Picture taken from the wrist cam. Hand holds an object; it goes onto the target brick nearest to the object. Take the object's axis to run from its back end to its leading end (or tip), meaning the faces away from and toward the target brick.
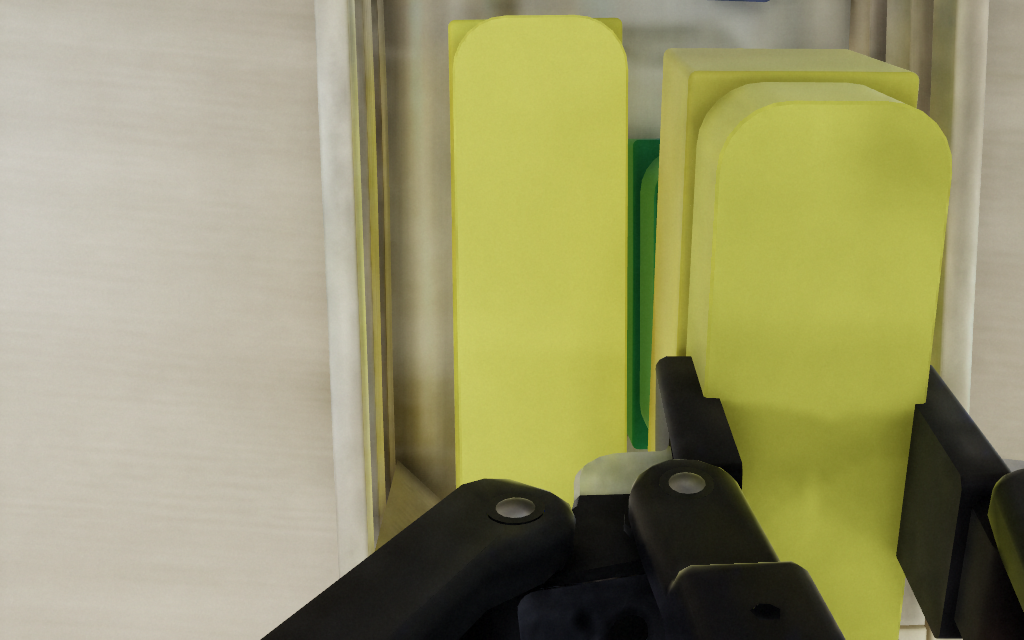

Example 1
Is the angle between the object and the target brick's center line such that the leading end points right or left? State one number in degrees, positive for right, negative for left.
3

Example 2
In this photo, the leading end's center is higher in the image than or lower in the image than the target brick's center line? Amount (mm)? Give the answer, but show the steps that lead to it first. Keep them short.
Leading end at [740, 321], target brick at [730, 313]
Gap along the axis ≈ 7.7 mm
Pushed straight on, it lands at [732, 314]
Its miss has a component of 1.1 px down in the image
Scale that way ≈ 5.39 px/mm
Offset = 1.1 / 5.39 = 0.2 mm
Answer: 0.2 mm lower

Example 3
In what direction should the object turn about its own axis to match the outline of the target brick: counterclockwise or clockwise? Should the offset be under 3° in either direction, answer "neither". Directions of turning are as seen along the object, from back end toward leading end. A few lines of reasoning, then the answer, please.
Across its leading end, its midline runs from [652, 320] to [829, 322]
Matched to the target brick, that would run from [652, 321] to [829, 321]
So it's rolled about 1° clockwise
Answer: neither

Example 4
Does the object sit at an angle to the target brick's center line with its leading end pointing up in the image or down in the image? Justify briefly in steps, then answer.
Leading end at [740, 321]
50 mm back along its center line: [796, 431]
If it were straight, that would be at [816, 380]
The difference has a component of 52.5 px down in the image
At about 7.16 px/mm, that's 52.5 / 7.16 = 7.3 mm
Its back end leans asin(7.3 / 50) = 8° that way, so its leading end points up in the image
Answer: Up

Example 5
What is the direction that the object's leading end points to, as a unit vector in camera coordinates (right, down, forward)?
[0.03, -0.30, 0.95]

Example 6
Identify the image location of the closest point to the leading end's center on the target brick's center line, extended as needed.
[739, 320]

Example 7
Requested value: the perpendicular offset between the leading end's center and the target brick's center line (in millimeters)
0.3
